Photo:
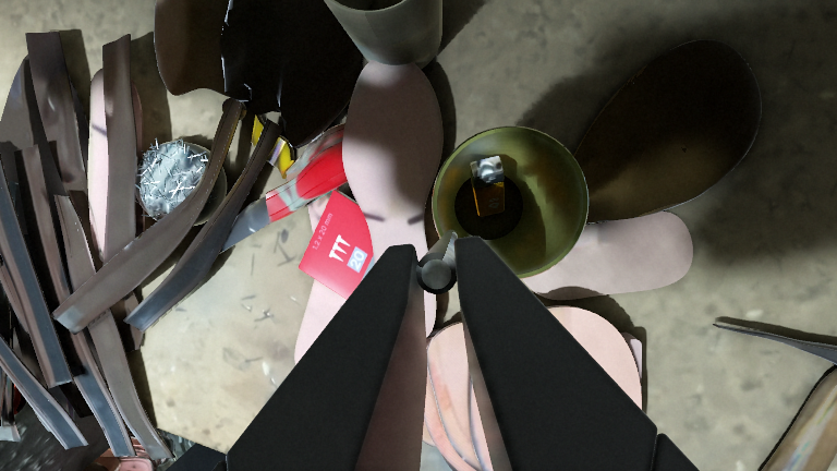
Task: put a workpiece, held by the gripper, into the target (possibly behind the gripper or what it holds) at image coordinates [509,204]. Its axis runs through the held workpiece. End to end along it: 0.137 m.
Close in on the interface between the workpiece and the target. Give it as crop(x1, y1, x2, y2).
crop(210, 10, 640, 440)
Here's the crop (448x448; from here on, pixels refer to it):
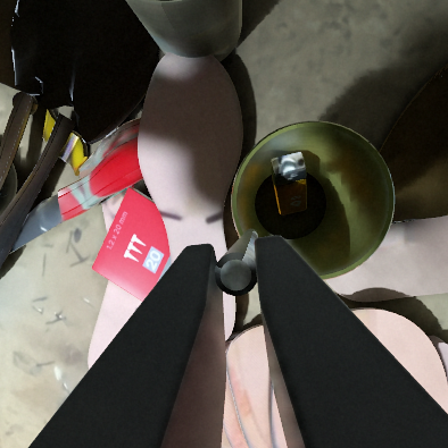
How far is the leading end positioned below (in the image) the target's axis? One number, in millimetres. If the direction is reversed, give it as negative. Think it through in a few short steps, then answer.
Leading end at (251, 235), target at (311, 202)
Gap along the axis ≈ 1.3 mm
Pushed straight in, it lands at (251, 235)
Its miss has a component of 33.1 px down in the image
Scale that way ≈ 2.16 px/mm
Offset = 33.1 / 2.16 = 15.3 mm
Answer: 15.3
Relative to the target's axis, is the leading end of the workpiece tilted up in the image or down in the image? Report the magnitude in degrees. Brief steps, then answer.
Leading end at (251, 235)
50 mm back along its center line: (249, 240)
If it were straight, that would be at (249, 244)
The difference has a component of 3.5 px up in the image
At about 2.89 px/mm, that's 3.5 / 2.89 = 1.2 mm
Its tail end leans asin(1.2 / 50) = 1° that way, so its leading end points down in the image
Answer: Down, 1°
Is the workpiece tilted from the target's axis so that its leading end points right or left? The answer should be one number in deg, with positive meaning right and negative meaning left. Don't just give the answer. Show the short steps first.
Leading end at (251, 235)
50 mm back along its center line: (249, 240)
If it were straight, that would be at (249, 244)
The difference has a component of 0.8 px left
At about 2.91 px/mm, that's 0.8 / 2.91 = 0.3 mm
Its tail end leans asin(0.3 / 50) = 0° that way
Answer: 0
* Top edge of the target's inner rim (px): (312, 124)
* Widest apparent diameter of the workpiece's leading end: 13 px
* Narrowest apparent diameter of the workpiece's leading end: 13 px
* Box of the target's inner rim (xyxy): [235, 125, 390, 276]
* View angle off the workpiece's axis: 2°
